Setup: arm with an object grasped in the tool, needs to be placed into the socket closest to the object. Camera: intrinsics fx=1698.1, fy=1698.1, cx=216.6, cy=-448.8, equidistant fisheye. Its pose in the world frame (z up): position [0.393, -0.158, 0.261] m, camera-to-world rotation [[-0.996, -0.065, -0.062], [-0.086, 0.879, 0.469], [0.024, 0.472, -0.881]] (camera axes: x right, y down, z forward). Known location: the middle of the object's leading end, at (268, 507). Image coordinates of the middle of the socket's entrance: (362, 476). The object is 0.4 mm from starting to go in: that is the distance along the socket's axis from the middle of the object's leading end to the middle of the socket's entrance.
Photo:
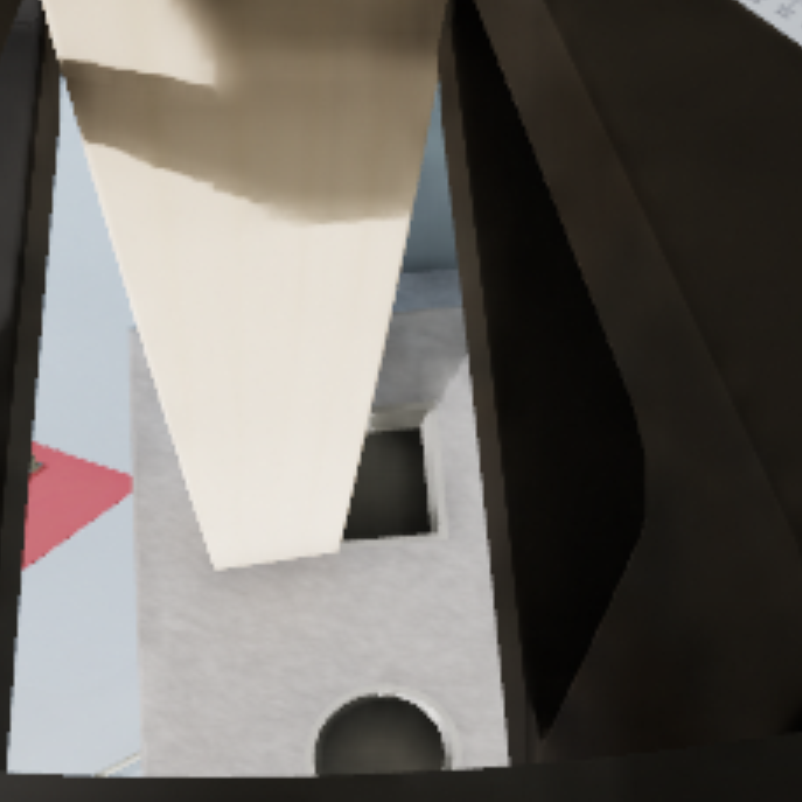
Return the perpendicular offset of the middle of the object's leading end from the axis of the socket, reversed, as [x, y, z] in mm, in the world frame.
[-19.6, -4.9, -5.1]
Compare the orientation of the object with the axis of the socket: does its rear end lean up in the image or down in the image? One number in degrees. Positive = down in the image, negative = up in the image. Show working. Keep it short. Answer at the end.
Leading end at (268, 507)
50 mm back along its center line: (265, 465)
If it were straight, that would be at (262, 470)
The difference has a component of 4.8 px up in the image
At about 5.19 px/mm, that's 4.8 / 5.19 = 0.9 mm
Its rear end leans asin(0.9 / 50) = 1° that way, so its leading end points down in the image
So: -1
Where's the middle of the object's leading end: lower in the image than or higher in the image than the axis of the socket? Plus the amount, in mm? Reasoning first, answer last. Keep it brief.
Leading end at (268, 507), socket at (362, 476)
Gap along the axis ≈ 0.4 mm
Pushed straight in, it lands at (268, 507)
Its miss has a component of 28.5 px down in the image
Scale that way ≈ 4.51 px/mm
Offset = 28.5 / 4.51 = 6.3 mm
So: 6.3 mm lower
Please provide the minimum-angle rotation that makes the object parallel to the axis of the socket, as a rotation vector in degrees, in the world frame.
[-1, 0, 1]
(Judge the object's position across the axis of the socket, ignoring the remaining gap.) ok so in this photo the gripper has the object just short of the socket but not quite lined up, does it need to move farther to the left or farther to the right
farther to the right
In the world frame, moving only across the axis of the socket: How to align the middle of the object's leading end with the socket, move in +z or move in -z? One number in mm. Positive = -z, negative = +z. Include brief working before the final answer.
Move right ≈ 19.9 mm, along [-0.99, -0.13, 0.04]
Move down in the image ≈ -6.3 mm, along [-0.01, 0.37, 0.93]
z: 19.9 × 0.04 + -6.3 × 0.93 = -5.1 mm
So: 5.1
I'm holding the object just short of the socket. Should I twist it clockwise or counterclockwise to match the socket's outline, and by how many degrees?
Clockwise, 6 degrees.
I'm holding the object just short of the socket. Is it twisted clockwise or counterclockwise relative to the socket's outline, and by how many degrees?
Counterclockwise, 6 degrees.
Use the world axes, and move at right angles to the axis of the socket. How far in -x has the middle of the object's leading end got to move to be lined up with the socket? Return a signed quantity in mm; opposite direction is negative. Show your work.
Move right ≈ 19.9 mm, along [-0.99, -0.13, 0.04]
Move down in the image ≈ -6.3 mm, along [-0.01, 0.37, 0.93]
x: 19.9 × -0.99 + -6.3 × -0.01 = -19.6 mm
So: 19.6
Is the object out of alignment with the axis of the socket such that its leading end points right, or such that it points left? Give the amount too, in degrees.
1° left
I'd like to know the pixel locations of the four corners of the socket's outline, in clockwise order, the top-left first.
(287, 419), (428, 408), (439, 533), (295, 544)
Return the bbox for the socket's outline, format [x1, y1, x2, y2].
[287, 408, 439, 544]
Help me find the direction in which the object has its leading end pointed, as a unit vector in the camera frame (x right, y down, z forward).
[0.04, 0.66, 0.75]
